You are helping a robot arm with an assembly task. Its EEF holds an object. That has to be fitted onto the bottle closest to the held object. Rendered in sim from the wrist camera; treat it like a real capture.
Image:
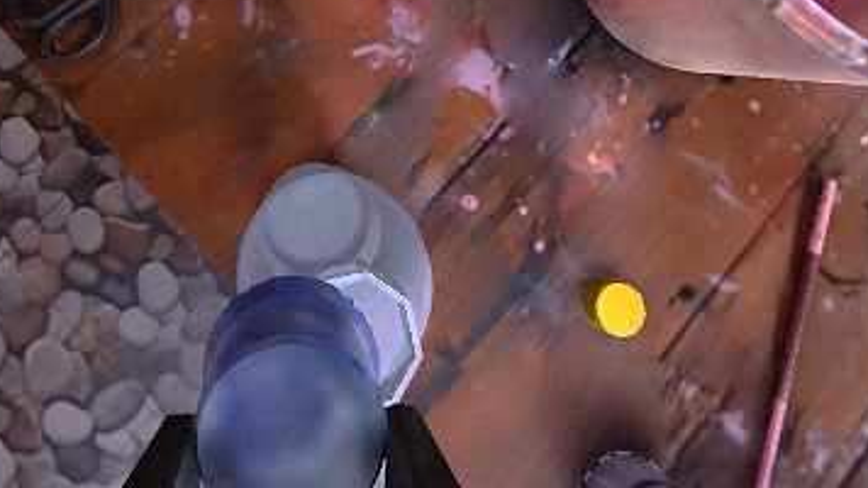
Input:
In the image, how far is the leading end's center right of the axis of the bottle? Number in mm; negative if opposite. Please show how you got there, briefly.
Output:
Leading end at (291,363), bottle at (355,343)
Gap along the axis ≈ 4.6 mm
Pushed straight on, it lands at (292,354)
Its miss has a component of 64.5 px left
Scale that way ≈ 5.03 px/mm
Offset = 64.5 / 5.03 = 12.8 mm
Answer: -12.8

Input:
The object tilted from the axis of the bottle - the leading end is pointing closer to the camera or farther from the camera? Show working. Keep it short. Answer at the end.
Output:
Leading end at (291,363)
20 mm back along its center line: (290,439)
If it were straight, that would be at (290,417)
The difference has a component of 22.6 px farther from the camera
At about 7.4 px/mm, that's 22.6 / 7.4 = 3.1 mm
Its rear end leans asin(3.1 / 20) = 9° that way, so its leading end points closer to the camera
Answer: Closer

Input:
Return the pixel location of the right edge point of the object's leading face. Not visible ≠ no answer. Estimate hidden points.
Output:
(377,349)

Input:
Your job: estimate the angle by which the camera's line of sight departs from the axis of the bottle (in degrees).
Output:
20
